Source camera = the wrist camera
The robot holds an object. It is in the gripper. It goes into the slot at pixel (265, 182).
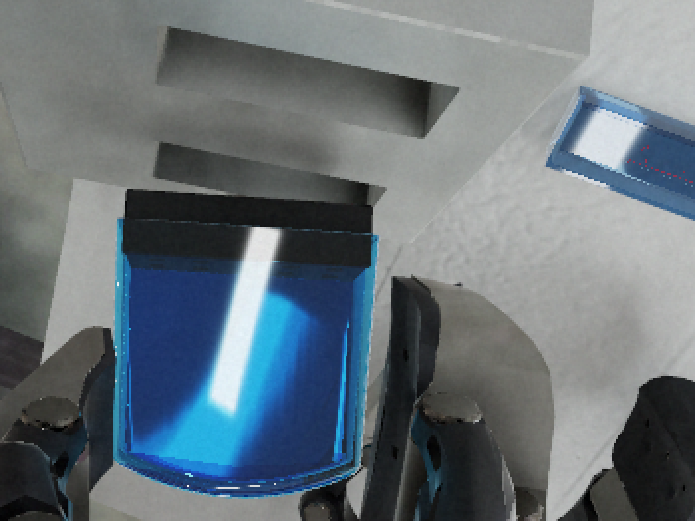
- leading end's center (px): [248, 205]
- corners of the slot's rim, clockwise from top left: [153, 140], [388, 187], [364, 219], [151, 177]
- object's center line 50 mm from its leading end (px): [234, 465]
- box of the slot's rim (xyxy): [151, 140, 388, 219]
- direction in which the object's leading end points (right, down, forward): [0.05, -0.98, 0.19]
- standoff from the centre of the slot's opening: 13.2 mm
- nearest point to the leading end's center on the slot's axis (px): [255, 238]
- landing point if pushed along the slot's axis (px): [259, 143]
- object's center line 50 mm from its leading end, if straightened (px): [202, 461]
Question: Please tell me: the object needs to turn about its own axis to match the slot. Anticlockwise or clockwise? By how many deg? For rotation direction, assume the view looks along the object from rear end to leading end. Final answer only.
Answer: clockwise, 2°
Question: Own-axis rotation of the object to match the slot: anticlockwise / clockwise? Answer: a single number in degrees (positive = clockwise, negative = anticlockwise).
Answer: 2
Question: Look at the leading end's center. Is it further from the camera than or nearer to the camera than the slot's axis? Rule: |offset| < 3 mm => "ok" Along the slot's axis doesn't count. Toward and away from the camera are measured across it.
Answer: nearer
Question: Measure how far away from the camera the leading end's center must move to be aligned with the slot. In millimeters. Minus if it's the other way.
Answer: 21.2
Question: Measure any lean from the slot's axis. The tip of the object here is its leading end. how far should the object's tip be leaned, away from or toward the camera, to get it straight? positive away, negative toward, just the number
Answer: +5°
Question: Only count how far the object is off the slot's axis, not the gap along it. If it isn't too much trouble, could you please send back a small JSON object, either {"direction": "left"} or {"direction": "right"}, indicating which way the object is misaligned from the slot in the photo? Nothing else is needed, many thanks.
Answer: {"direction": "left"}
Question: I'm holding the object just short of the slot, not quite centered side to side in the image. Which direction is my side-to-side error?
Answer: Leftward.
